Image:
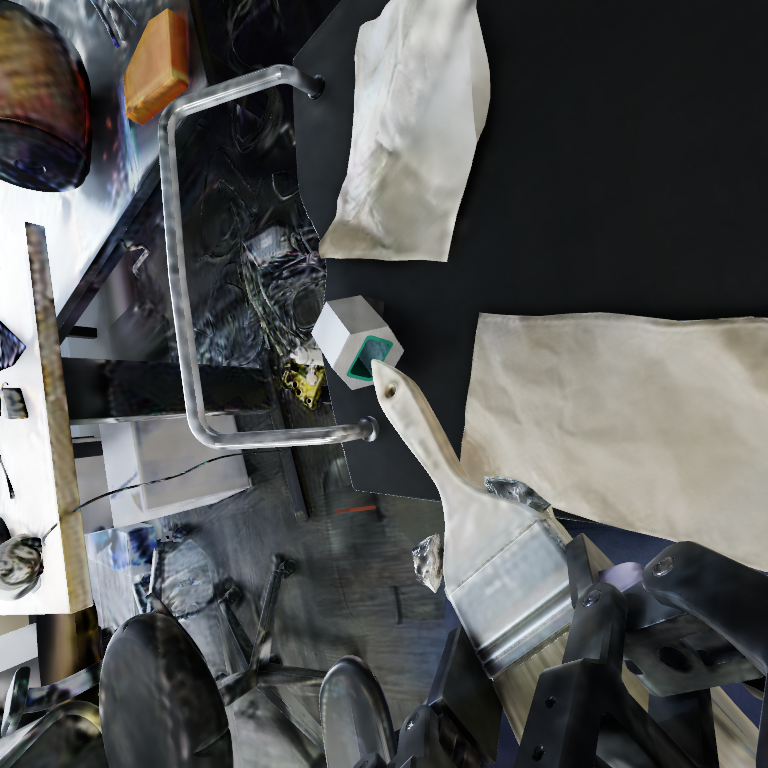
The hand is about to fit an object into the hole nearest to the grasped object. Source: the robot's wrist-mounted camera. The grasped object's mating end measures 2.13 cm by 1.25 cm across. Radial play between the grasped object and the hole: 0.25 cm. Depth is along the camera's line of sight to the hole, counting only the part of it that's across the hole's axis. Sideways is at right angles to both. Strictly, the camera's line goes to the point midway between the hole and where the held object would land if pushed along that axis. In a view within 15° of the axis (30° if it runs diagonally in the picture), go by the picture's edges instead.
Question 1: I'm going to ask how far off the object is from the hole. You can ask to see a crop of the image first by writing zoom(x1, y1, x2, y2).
zoom(290, 310, 450, 470)
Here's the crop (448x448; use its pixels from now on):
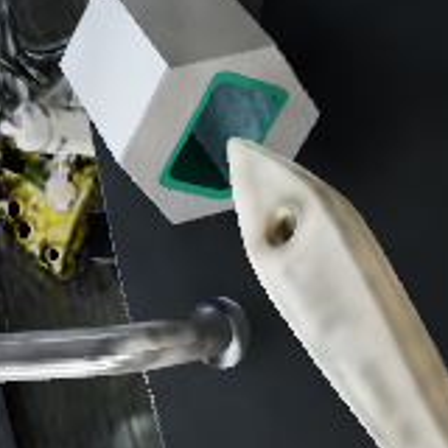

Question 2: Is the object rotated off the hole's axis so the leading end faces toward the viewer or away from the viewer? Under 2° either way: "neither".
neither

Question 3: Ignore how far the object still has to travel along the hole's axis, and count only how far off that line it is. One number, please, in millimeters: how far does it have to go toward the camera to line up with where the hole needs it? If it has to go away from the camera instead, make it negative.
-4.2 mm

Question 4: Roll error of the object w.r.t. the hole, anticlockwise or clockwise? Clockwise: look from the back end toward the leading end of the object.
clockwise

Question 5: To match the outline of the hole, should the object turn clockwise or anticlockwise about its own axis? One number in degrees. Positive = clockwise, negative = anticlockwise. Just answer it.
-10

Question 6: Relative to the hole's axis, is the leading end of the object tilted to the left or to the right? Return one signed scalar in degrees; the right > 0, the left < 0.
3

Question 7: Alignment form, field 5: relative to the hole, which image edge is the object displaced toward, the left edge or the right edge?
Right edge

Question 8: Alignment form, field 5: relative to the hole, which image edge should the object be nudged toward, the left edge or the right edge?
Left edge

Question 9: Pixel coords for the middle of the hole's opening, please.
[223, 138]

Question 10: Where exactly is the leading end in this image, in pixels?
[248, 147]

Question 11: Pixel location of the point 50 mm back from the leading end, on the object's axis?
[349, 306]

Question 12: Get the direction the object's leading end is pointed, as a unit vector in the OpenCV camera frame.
[-0.38, -0.61, 0.69]

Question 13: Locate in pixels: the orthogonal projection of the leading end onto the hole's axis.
[245, 167]

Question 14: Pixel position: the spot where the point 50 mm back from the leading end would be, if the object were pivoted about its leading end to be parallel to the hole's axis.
[361, 295]

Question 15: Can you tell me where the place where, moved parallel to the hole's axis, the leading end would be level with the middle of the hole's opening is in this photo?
[225, 118]
